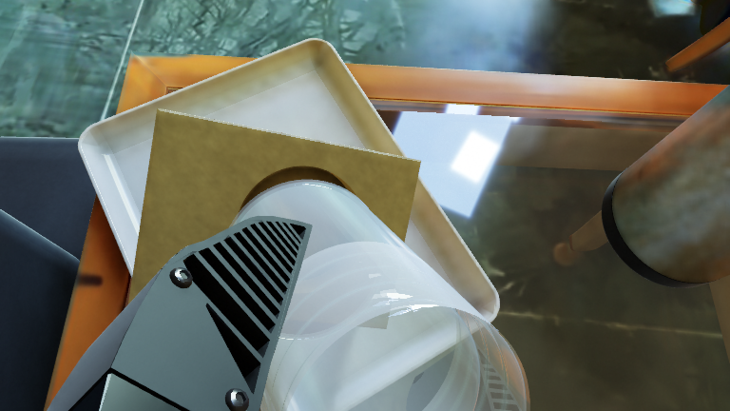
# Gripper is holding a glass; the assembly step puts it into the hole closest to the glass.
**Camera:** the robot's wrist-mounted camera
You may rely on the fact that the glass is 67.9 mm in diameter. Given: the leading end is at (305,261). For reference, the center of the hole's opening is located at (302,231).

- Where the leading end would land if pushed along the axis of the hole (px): (289,230)
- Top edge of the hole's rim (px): (301,166)
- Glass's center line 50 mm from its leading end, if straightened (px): (327,302)
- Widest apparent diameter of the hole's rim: 131 px
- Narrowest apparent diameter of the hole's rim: 125 px
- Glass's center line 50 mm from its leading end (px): (330,301)

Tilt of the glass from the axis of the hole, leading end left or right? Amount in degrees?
Left, 1°

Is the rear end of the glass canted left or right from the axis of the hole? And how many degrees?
Right, 1°
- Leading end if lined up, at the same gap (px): (322,260)
